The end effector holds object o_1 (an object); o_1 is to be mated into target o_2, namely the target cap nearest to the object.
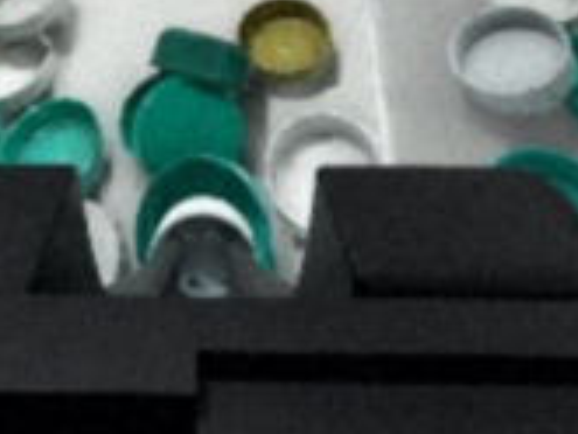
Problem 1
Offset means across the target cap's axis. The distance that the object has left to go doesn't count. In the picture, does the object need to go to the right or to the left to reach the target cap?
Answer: It needs to go to the left.
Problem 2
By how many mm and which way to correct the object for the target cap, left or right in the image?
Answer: 5.9 mm left
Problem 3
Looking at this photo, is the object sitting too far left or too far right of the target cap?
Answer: It's sitting too far right.
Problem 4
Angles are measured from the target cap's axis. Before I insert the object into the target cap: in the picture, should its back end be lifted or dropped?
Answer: Lifted
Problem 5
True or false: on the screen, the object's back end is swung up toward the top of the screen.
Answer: False
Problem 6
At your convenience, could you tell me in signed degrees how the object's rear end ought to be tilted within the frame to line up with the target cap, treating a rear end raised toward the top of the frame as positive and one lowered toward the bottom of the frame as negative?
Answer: +17°
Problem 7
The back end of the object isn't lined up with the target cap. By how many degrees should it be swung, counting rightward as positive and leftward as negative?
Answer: -13°
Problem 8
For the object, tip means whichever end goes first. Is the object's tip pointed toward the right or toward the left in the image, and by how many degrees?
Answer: Toward the left, 13°
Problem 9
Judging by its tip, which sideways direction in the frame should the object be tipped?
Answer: Right
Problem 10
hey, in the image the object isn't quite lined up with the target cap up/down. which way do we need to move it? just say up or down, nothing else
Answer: down
